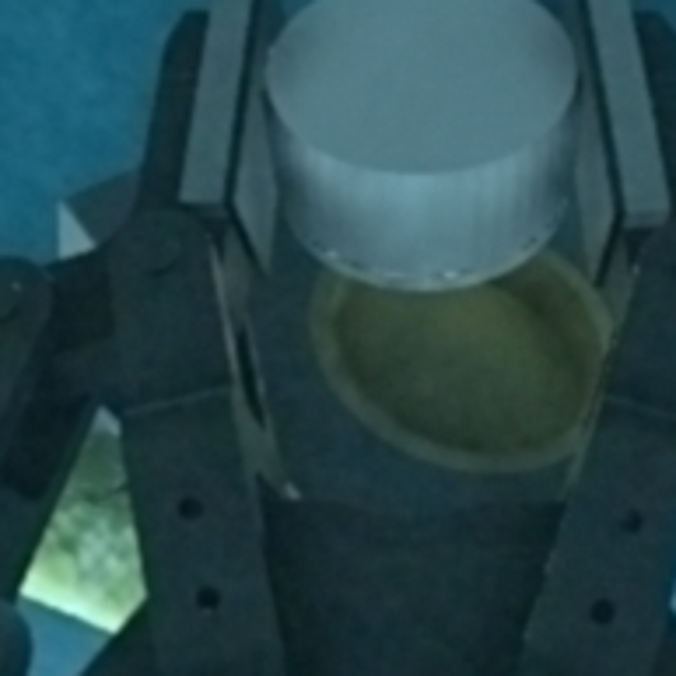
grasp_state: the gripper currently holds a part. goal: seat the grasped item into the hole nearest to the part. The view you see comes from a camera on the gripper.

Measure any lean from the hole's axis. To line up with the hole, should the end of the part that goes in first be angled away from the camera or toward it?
toward
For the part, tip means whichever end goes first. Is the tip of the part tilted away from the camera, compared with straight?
Yes
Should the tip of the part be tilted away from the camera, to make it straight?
No
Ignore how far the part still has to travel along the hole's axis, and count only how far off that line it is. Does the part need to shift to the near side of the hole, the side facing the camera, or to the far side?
far
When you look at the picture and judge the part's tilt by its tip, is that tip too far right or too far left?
The tip is too far right.
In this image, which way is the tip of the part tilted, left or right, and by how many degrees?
Right, 13 degrees
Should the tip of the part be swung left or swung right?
It should be swung left.
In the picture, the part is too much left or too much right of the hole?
Too much left
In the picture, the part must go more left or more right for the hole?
More right
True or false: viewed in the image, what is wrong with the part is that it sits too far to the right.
False
